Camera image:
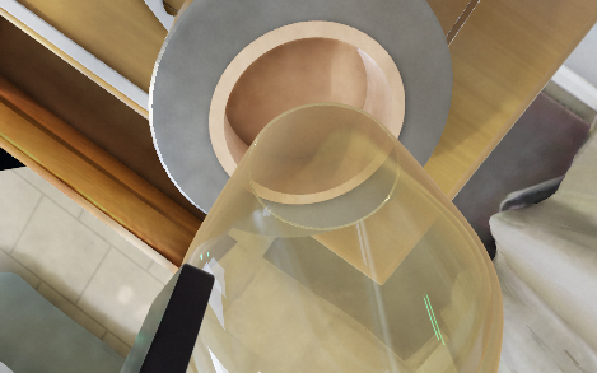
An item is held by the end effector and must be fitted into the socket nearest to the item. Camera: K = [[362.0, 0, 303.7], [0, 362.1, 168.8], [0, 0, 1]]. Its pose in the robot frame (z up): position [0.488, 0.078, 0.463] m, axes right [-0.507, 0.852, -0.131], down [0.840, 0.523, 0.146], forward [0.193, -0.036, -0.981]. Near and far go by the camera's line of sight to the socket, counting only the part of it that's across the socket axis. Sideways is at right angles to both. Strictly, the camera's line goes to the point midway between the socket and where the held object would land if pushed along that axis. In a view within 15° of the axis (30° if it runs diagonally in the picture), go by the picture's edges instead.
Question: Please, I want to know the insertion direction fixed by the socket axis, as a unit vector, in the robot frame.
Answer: [-0.20, -0.48, -0.86]

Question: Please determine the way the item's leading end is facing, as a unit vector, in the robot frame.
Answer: [-0.31, -0.31, -0.90]

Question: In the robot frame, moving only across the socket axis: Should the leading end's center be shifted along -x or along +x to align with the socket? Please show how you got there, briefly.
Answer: Move right ≈ 3.9 mm, along [-0.82, 0.56, -0.12]
Move farther from the camera ≈ -10.3 mm, along [0.54, 0.68, -0.50]
x: 3.9 × -0.82 + -10.3 × 0.54 = -8.8 mm
Answer: -x

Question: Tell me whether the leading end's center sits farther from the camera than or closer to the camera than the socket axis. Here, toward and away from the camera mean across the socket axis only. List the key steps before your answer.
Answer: Leading end at (323, 172), socket at (311, 125)
Gap along the axis ≈ 25.4 mm
Pushed straight in, it lands at (311, 145)
Its miss has a component of 17.7 px farther from the camera
Scale that way ≈ 1.72 px/mm
Offset = 17.7 / 1.72 = 10.3 mm
Answer: farther

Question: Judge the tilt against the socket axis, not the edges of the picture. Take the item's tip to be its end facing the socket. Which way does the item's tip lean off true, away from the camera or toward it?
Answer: Away

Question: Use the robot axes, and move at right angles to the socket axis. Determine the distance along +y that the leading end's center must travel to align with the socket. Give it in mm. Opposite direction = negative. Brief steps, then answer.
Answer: Move right ≈ 3.9 mm, along [-0.82, 0.56, -0.12]
Move farther from the camera ≈ -10.3 mm, along [0.54, 0.68, -0.50]
y: 3.9 × 0.56 + -10.3 × 0.68 = -4.8 mm
Answer: -4.8

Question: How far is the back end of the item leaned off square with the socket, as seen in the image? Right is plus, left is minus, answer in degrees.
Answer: -11°
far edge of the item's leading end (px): (347, 225)
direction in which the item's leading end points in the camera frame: [0.01, -0.55, 0.84]
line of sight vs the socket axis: 29°
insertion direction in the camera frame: [-0.20, -0.54, 0.82]
